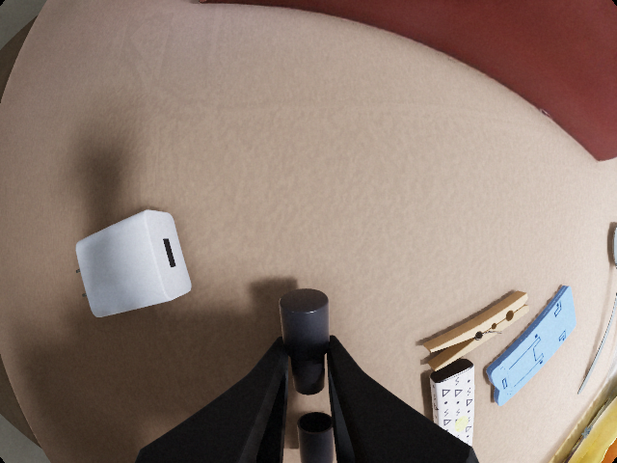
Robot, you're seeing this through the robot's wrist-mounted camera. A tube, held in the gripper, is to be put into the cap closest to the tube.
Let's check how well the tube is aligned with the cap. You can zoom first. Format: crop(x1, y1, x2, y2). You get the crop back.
crop(230, 253, 440, 463)
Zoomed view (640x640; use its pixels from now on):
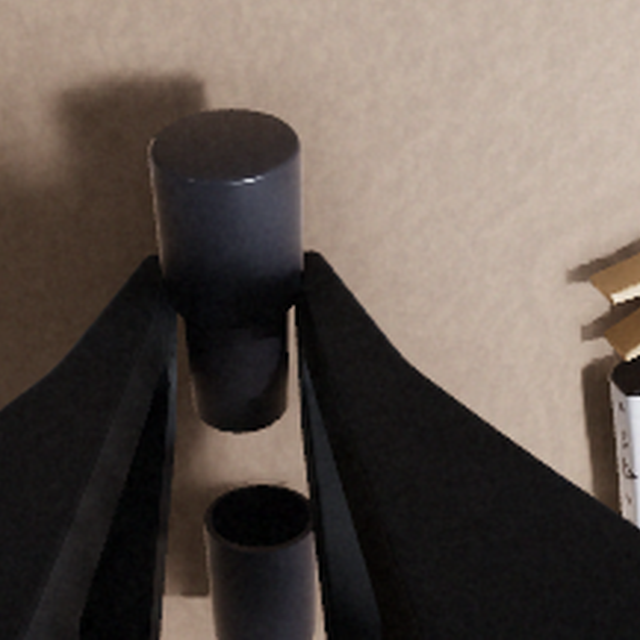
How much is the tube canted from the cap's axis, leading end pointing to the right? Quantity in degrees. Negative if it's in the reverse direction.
1
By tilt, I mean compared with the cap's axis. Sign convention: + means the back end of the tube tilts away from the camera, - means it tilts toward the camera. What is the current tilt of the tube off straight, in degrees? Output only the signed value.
-14
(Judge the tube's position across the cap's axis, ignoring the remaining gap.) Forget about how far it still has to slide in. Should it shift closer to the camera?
No
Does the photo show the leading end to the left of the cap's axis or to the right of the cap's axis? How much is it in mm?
2 mm left
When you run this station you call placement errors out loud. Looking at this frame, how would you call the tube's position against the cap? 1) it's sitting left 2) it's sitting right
1
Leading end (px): (241, 399)
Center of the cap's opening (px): (260, 516)
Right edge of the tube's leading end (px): (289, 396)
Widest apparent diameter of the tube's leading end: 96 px
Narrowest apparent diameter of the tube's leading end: 66 px
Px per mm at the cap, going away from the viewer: 3.9
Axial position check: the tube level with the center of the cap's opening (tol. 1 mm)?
No
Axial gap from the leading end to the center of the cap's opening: 25 mm
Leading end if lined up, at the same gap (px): (255, 392)
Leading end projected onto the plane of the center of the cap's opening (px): (247, 523)
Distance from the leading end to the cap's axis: 3 mm
